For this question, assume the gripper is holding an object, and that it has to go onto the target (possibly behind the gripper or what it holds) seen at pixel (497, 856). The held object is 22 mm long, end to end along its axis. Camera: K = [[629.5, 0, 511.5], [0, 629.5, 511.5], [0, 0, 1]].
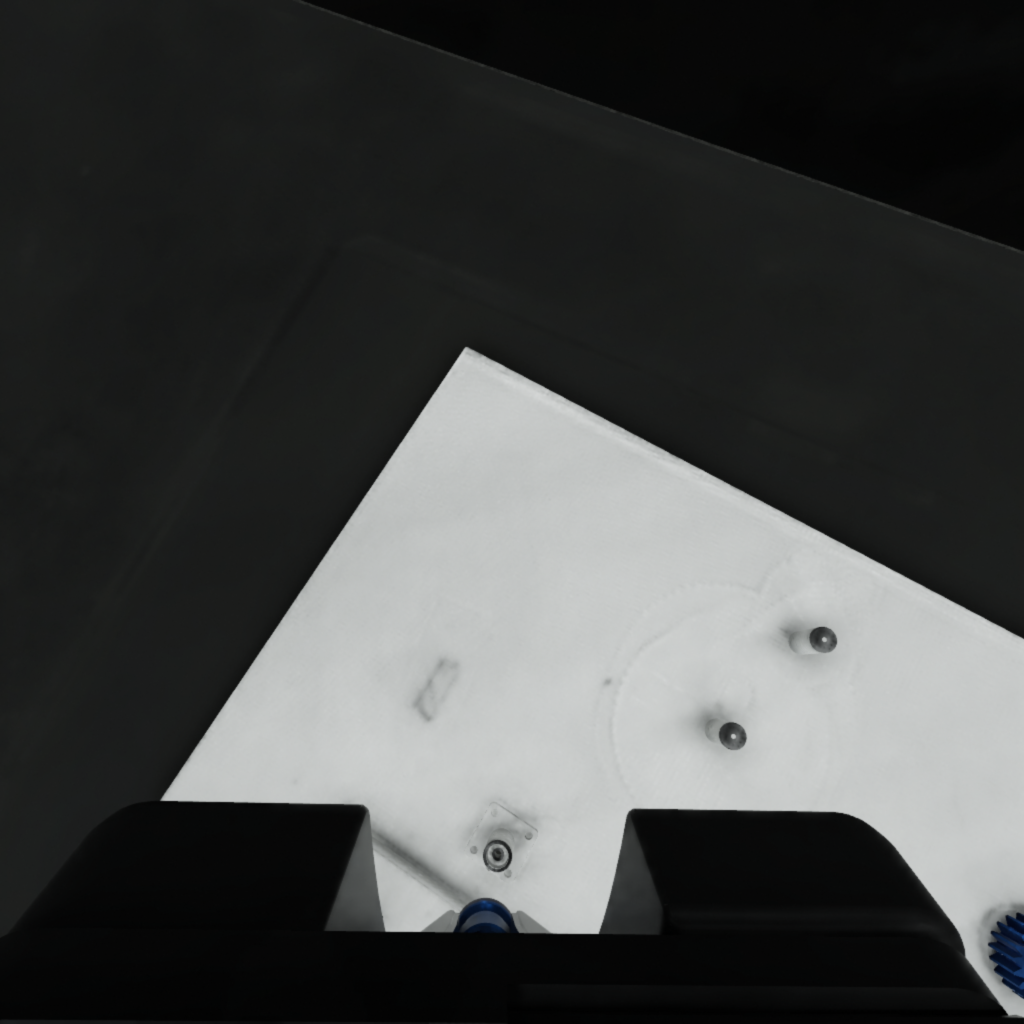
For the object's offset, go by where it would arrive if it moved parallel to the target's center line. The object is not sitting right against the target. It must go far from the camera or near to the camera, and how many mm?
Near to the camera, by 7.2 mm.
